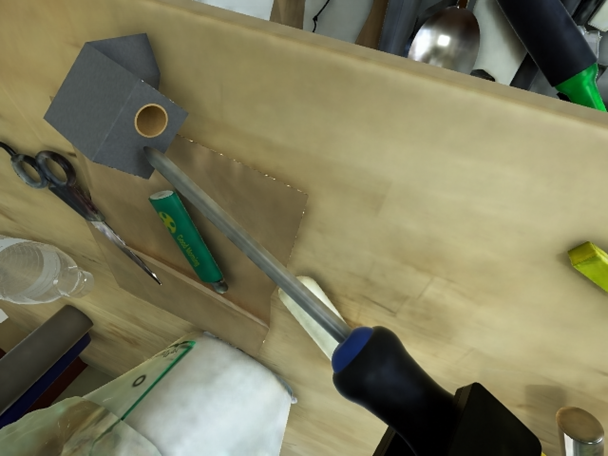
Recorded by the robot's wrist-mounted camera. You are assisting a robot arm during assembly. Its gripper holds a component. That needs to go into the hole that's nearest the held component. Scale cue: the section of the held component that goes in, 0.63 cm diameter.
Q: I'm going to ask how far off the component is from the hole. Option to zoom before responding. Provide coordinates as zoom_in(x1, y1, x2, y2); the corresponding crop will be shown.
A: zoom_in(80, 50, 220, 190)
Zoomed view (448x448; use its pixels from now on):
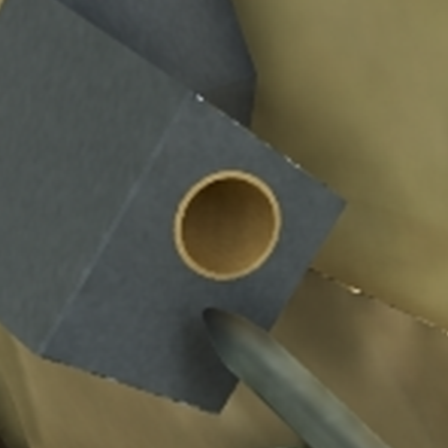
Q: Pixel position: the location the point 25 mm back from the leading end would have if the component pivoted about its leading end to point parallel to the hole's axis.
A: [339, 415]
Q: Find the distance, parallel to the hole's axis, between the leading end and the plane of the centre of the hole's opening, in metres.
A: 0.0047 m
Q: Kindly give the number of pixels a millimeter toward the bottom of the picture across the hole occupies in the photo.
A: 8.2
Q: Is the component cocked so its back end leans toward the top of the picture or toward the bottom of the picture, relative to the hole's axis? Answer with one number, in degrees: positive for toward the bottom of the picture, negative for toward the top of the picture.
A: 5
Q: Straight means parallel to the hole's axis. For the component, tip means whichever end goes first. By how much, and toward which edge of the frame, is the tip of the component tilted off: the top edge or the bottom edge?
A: 5° toward the top edge
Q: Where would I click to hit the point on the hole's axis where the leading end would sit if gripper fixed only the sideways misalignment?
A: [253, 244]
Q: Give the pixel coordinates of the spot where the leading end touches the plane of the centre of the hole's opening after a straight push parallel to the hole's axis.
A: [184, 293]
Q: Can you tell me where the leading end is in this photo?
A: [207, 311]
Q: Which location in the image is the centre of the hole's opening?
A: [229, 227]
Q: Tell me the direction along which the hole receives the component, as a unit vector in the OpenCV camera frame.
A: [-0.77, -0.55, 0.33]
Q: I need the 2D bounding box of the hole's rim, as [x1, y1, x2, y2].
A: [181, 177, 274, 273]
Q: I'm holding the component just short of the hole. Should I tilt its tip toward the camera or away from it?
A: Away from the camera.
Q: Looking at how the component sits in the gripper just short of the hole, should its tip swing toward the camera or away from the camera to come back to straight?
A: Its tip should swing 8° away from the camera.
